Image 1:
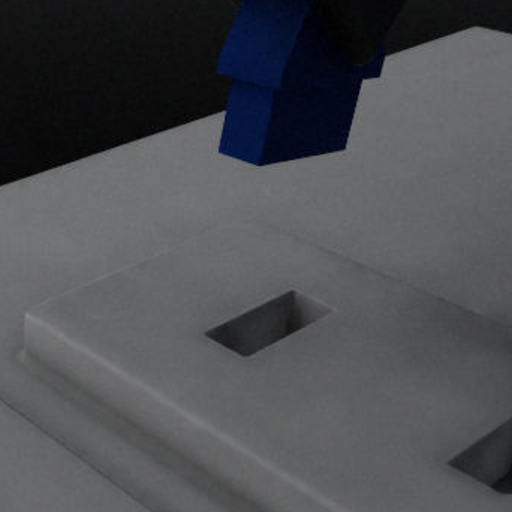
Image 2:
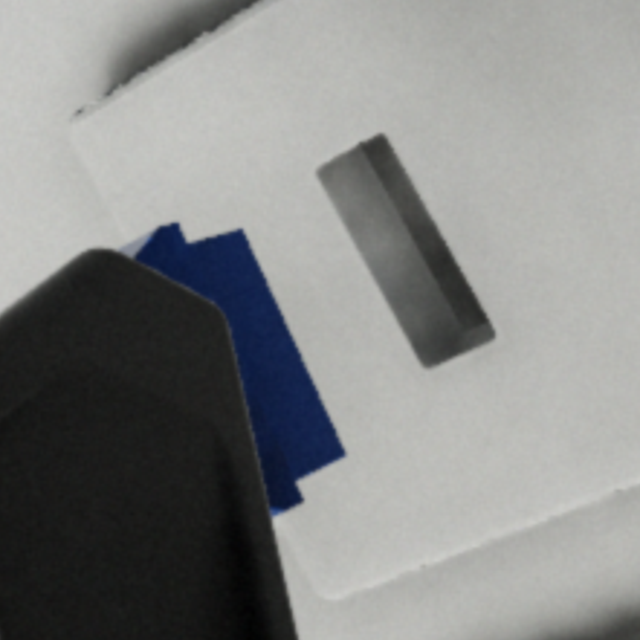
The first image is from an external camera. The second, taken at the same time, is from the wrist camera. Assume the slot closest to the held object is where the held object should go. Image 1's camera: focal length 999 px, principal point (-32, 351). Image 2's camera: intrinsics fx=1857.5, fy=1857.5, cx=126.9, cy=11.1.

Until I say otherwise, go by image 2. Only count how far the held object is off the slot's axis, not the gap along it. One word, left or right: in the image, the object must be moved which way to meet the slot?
right

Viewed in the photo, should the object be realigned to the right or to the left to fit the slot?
Right

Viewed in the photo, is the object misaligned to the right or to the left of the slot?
Left

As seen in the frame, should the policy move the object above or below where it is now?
Above

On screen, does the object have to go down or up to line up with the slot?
Up

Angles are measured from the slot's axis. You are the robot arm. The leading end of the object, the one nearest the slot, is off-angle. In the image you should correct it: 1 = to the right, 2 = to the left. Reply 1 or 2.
2

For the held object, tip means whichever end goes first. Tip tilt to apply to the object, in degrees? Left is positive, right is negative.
+6°

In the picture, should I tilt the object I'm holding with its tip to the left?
Yes

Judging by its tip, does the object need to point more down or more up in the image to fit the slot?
up

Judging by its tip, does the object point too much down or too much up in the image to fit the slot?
down

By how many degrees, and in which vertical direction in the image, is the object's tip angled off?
6° down
